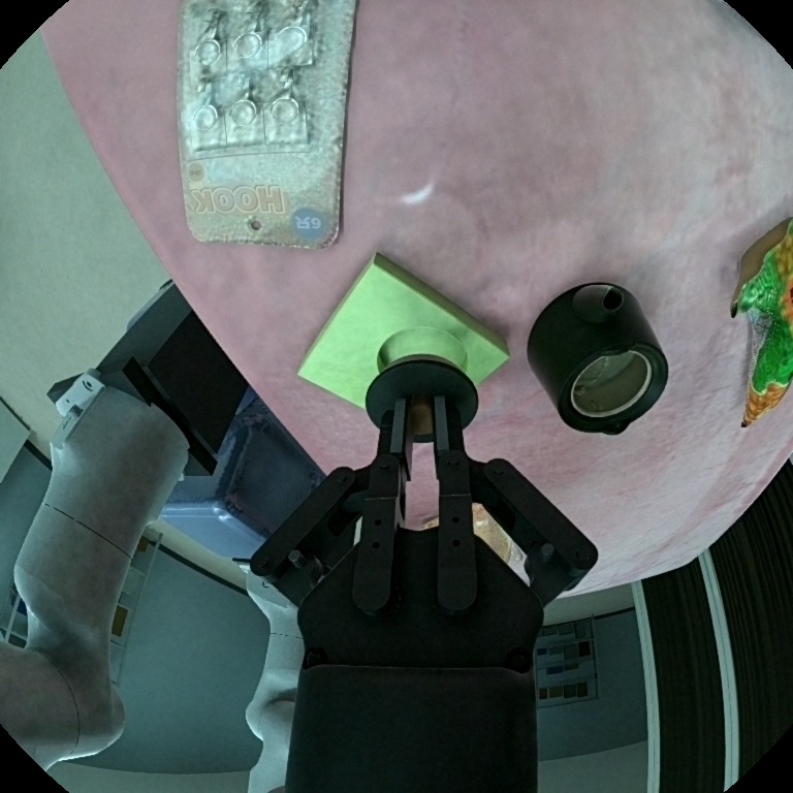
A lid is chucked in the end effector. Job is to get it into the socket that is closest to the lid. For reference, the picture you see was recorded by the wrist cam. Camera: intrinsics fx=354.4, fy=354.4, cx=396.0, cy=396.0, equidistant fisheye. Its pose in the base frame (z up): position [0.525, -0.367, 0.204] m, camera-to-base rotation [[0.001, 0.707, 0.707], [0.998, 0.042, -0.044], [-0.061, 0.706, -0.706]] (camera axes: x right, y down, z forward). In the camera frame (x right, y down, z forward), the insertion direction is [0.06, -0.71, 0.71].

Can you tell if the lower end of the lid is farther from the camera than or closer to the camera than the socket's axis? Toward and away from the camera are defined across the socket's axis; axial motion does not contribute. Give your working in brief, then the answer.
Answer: Leading end at (421, 390), socket at (422, 364)
Gap along the axis ≈ 42.0 mm
Pushed straight in, it lands at (422, 345)
Its miss has a component of 19.4 px closer to the camera
Scale that way ≈ 1.19 px/mm
Offset = 19.4 / 1.19 = 16.3 mm
Answer: closer
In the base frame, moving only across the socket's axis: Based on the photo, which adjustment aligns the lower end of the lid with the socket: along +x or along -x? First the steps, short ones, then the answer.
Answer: Move right ≈ 0.2 mm, along [-0.04, 1.00, 0.00]
Move farther from the camera ≈ 16.4 mm, along [1.00, 0.04, 0.00]
x: 0.2 × -0.04 + 16.4 × 1.0 = 16.4 mm
Answer: +x
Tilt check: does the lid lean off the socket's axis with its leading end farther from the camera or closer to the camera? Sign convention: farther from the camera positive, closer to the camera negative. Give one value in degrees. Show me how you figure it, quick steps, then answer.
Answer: If it were straight, the lid would be seen about 44° from end-on
It's seen about 42° from end-on
Its rear end leans 44 - 42 = 2° closer to the camera, so its leading end points farther from the camera
Answer: 2
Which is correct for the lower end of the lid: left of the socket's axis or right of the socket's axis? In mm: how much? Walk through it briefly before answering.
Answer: Leading end at (421, 390), socket at (422, 364)
Gap along the axis ≈ 42.0 mm
Pushed straight in, it lands at (422, 345)
Its miss has a component of 0.2 px left
Scale that way ≈ 1.51 px/mm
Offset = 0.2 / 1.51 = 0.1 mm
Answer: 0.1 mm left
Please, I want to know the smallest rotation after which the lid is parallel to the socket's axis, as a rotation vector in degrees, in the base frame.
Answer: [1, 2, 0]
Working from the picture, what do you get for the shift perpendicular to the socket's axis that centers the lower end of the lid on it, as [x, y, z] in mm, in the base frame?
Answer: [16.3, 0.8, 0.0]
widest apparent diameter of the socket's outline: 91 px
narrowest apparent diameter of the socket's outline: 70 px
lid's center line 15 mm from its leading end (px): (422, 409)
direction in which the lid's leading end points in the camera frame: [0.04, -0.68, 0.73]
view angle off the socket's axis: 40 degrees
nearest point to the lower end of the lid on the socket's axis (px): (421, 410)
